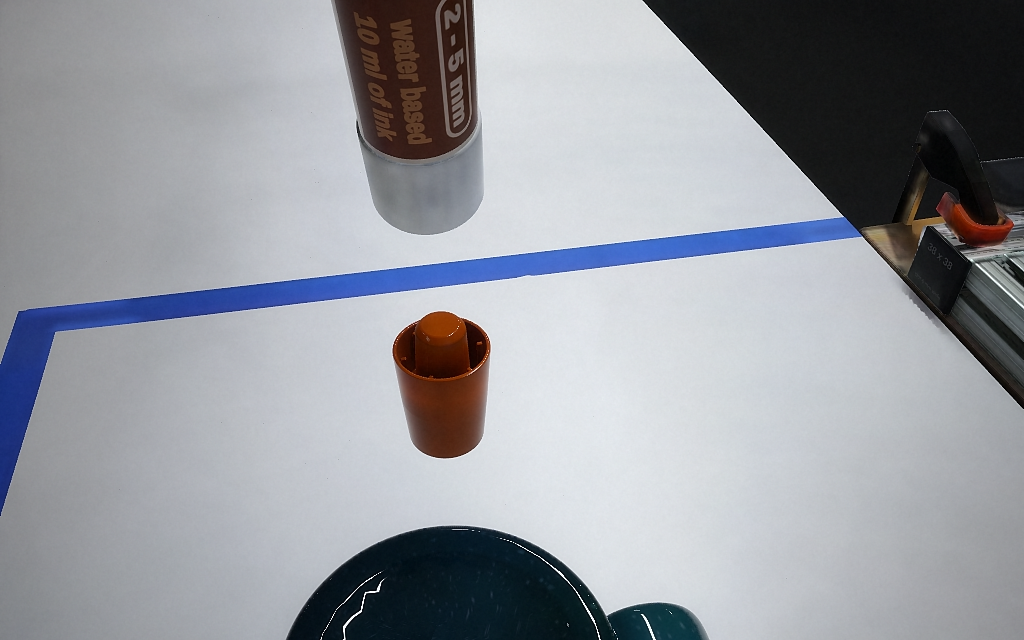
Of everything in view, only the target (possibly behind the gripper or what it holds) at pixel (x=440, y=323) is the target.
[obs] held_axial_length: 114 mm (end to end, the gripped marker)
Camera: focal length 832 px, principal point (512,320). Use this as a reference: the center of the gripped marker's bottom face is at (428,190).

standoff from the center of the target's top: 2.7 cm
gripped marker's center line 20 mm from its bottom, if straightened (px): (420,71)
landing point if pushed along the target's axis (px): (436,317)
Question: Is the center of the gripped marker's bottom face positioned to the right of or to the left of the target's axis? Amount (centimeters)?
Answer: 0.1 cm left
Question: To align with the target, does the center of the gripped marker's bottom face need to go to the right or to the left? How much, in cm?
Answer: 0.1 cm right
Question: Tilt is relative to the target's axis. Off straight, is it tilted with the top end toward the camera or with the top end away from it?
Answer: Top toward
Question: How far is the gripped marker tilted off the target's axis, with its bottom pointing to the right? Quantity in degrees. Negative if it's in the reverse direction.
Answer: +3
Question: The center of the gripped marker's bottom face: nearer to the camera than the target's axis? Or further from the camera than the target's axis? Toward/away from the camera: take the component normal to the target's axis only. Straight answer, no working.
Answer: further
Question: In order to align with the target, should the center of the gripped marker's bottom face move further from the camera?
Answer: no
